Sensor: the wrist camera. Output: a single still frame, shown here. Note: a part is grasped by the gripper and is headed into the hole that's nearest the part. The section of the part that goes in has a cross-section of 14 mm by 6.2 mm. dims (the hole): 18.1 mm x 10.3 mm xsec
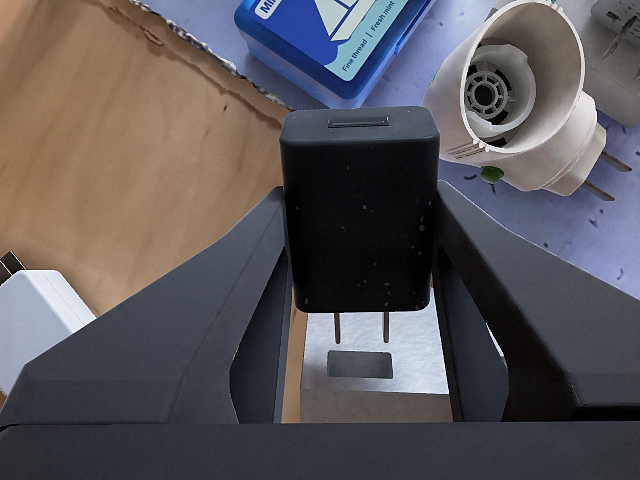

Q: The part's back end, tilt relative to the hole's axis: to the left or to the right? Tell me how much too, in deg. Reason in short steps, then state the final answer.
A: Leading end at (361, 336)
50 mm back along its center line: (358, 163)
If it were straight, that would be at (371, 163)
The difference has a component of 13.1 px to the left
At about 4.57 px/mm, that's 13.1 / 4.57 = 2.9 mm
Its back end leans asin(2.9 / 50) = 3° that way, so its leading end points to the right
So: left, 3°
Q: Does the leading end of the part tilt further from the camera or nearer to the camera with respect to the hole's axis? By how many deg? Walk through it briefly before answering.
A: If it were straight, the part would be seen about 49° from end-on
It's seen about 48° from end-on
Its back end leans 49 - 48 = 1° nearer to the camera, so its leading end points further from the camera
So: further, 1°
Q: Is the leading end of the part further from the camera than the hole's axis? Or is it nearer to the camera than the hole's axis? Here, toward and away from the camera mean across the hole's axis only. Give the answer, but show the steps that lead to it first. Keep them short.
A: Leading end at (361, 336), hole at (359, 364)
Gap along the axis ≈ 10.7 mm
Pushed straight in, it lands at (359, 365)
Its miss has a component of 1.7 px nearer to the camera
Scale that way ≈ 2.57 px/mm
Offset = 1.7 / 2.57 = 0.7 mm
So: nearer
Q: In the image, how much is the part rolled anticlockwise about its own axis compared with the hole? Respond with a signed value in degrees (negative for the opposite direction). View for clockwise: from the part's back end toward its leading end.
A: +1
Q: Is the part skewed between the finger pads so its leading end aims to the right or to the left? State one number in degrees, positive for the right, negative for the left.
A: 0
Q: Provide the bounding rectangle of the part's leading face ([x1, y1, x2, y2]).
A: [335, 328, 388, 344]
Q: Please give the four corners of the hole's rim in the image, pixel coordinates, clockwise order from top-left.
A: (327, 350), (391, 352), (393, 379), (326, 376)
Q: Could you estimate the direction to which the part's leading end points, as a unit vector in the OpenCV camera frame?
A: [0.05, 0.85, 0.53]
